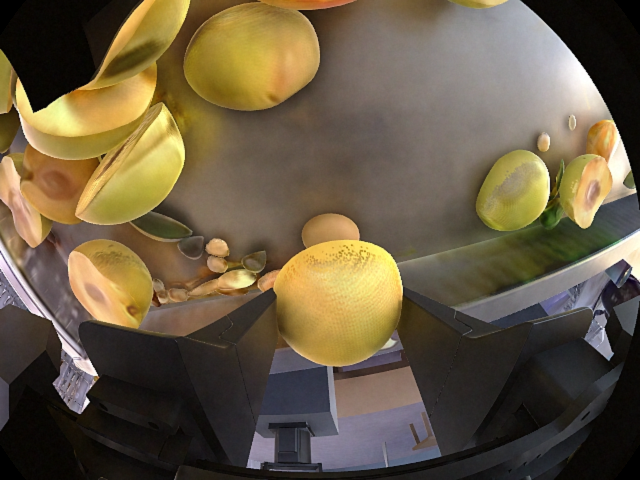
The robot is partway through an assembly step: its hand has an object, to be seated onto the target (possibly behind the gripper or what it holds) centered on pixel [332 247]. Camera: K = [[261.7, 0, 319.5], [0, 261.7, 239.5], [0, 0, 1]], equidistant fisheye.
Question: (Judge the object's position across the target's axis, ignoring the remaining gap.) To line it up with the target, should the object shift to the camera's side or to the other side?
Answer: the camera's side

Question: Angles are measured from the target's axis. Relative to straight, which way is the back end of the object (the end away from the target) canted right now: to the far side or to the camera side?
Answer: Far side

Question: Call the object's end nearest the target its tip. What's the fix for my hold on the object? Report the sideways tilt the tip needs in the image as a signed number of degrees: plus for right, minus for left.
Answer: -3°
